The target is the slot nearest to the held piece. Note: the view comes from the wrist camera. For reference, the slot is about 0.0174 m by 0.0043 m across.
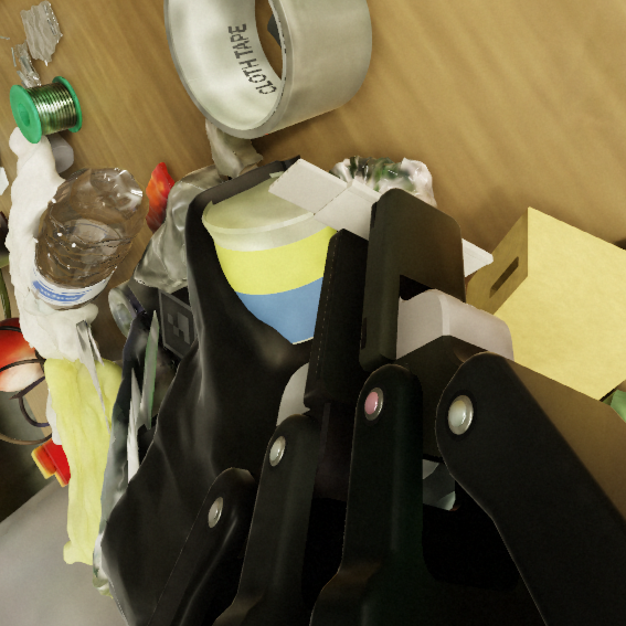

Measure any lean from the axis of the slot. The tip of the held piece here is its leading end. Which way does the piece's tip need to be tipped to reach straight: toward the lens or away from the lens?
Toward the lens, by 23°.
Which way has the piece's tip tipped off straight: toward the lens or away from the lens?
Away from the lens, by 23°.
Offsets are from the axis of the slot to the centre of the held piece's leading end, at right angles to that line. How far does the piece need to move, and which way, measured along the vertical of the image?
1.6 mm toward the top
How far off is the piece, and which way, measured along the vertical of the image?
1.6 mm toward the bottom
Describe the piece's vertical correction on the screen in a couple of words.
Move it up
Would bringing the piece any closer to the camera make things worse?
Yes
